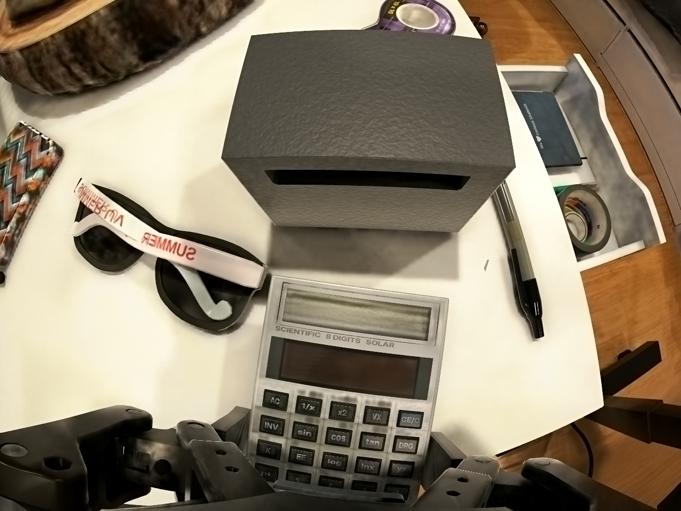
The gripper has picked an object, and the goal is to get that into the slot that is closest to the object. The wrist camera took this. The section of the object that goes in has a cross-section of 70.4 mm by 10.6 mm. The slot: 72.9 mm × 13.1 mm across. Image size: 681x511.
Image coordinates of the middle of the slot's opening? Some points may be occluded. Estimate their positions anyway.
(367, 178)
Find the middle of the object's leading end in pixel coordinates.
(360, 288)
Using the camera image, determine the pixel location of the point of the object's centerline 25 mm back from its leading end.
(351, 351)
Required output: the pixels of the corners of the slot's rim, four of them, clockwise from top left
(263, 170), (471, 176), (461, 190), (272, 184)
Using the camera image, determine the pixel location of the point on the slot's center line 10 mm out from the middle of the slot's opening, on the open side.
(366, 204)
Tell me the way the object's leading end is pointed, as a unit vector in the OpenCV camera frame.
[0.14, -0.97, 0.22]
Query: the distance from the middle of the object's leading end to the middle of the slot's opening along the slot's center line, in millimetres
36.4
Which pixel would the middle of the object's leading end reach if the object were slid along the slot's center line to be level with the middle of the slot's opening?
(363, 202)
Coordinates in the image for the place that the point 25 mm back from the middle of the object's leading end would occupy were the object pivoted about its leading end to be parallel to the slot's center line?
(357, 351)
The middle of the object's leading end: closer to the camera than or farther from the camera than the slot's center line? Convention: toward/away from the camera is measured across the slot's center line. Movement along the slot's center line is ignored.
farther
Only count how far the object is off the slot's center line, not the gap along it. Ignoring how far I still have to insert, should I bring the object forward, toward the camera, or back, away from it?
I should bring it forward.
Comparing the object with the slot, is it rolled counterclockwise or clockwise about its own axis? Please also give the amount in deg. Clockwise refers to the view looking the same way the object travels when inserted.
2° clockwise
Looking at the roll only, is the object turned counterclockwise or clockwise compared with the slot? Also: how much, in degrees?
2° clockwise
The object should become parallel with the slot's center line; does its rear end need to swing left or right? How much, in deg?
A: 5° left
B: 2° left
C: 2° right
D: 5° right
D
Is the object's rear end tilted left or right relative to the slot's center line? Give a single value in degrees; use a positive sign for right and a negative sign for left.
-5
